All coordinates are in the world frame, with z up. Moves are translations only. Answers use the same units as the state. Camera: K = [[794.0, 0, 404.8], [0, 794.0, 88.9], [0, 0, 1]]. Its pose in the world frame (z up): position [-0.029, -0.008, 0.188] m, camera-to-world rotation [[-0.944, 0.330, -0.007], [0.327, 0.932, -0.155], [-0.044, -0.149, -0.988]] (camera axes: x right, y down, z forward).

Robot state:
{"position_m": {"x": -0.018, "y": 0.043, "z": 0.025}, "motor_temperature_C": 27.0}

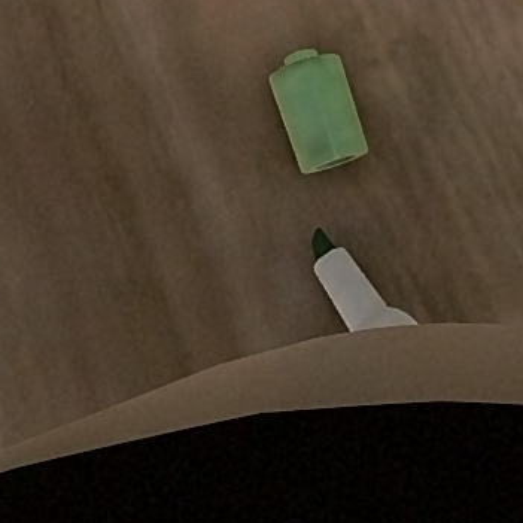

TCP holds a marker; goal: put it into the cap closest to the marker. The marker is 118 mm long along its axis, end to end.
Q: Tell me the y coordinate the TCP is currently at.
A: 0.043 m
